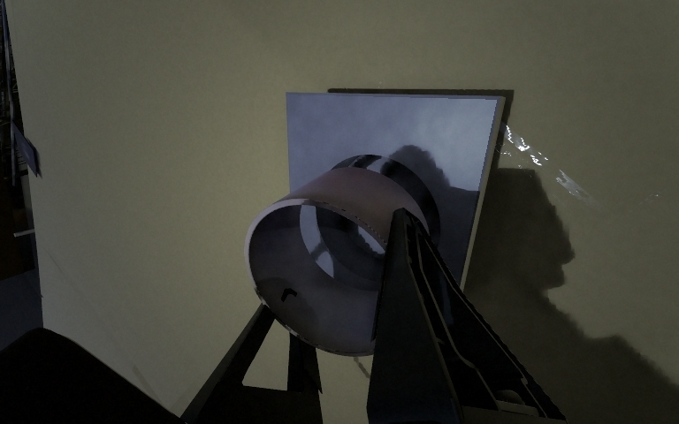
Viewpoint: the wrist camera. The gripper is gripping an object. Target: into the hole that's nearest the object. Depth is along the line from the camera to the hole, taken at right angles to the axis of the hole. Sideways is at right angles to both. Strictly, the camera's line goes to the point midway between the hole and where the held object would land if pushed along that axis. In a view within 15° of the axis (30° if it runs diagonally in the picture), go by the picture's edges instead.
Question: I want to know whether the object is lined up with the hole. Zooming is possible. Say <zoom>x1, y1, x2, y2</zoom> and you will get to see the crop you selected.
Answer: <zoom>280, 120, 510, 350</zoom>
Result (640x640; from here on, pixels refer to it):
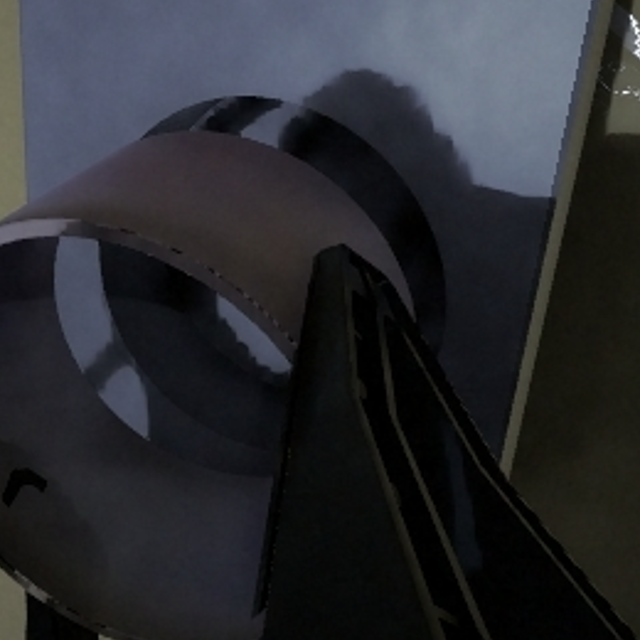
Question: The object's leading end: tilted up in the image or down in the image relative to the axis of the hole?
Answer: Up
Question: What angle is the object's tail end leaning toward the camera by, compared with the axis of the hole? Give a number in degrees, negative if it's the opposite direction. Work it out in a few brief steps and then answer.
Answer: Leading end at (213, 322)
30 mm back along its center line: (153, 399)
If it were straight, that would be at (135, 385)
The difference has a component of 3.4 px toward the camera
At about 4.12 px/mm, that's 3.4 / 4.12 = 0.8 mm
Its tail end leans asin(0.8 / 30) = 2° that way, so its leading end points away from the camera
So: 2
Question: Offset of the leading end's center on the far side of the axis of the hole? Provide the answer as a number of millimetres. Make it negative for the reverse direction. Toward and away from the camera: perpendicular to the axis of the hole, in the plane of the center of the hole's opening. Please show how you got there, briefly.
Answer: Leading end at (213, 322), hole at (252, 285)
Gap along the axis ≈ 14.4 mm
Pushed straight in, it lands at (243, 298)
Its miss has a component of 15.6 px away from the camera
Scale that way ≈ 3.79 px/mm
Offset = 15.6 / 3.79 = 4.1 mm
So: 4.1
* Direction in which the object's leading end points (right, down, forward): [0.41, -0.39, 0.83]
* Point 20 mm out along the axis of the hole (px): (210, 318)
